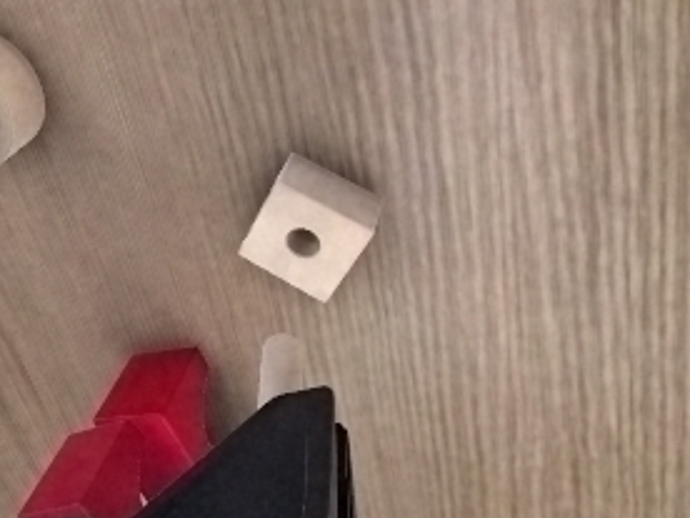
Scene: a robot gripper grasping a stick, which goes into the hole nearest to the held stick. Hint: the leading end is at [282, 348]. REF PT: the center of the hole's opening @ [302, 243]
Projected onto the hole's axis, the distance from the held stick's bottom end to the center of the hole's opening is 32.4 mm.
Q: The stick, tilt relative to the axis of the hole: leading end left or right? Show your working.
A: Leading end at [282, 348]
10 mm back along its center line: [280, 381]
If it were straight, that would be at [270, 383]
The difference has a component of 9.4 px right
At about 4.68 px/mm, that's 9.4 / 4.68 = 2.0 mm
Its tail end leans asin(2.0 / 10) = 12° that way, so its leading end points left
So: Left
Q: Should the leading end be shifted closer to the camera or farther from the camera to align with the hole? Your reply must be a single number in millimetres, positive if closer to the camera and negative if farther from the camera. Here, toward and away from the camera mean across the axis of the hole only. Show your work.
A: Leading end at [282, 348], hole at [302, 243]
Gap along the axis ≈ 32.4 mm
Pushed straight in, it lands at [314, 259]
Its miss has a component of 9.8 px farther from the camera
Scale that way ≈ 2.84 px/mm
Offset = 9.8 / 2.84 = 3.5 mm
So: 3.5
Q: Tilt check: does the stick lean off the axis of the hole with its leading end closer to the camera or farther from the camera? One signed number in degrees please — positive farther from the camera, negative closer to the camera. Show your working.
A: Leading end at [282, 348]
10 mm back along its center line: [280, 381]
If it were straight, that would be at [270, 383]
The difference has a component of 4.9 px closer to the camera
At about 3.1 px/mm, that's 4.9 / 3.1 = 1.6 mm
Its tail end leans asin(1.6 / 10) = 9° that way, so its leading end points farther from the camera
So: 9
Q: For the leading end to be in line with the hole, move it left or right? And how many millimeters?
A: Left, 4.3 mm
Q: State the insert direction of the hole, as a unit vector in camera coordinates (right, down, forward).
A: [0.26, -0.44, 0.86]
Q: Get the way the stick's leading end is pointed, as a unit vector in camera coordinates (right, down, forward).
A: [0.02, -0.36, 0.93]
